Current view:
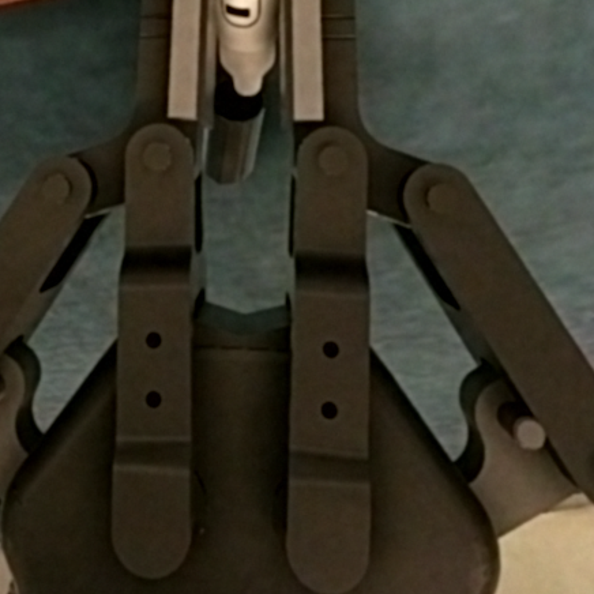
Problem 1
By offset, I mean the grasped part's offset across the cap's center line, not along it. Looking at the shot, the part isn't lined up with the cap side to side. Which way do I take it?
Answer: Left
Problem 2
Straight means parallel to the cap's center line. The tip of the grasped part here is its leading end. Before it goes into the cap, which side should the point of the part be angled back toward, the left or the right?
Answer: It should be angled back toward the left.
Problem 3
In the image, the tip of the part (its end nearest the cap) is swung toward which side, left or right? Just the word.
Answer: right
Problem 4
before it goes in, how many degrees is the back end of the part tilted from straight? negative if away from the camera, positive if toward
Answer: +2°
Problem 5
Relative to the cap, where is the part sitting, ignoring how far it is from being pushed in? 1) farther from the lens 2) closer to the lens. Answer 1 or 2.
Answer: 2
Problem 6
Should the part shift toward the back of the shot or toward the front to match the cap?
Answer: Toward the back
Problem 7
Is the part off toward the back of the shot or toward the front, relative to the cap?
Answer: Toward the front
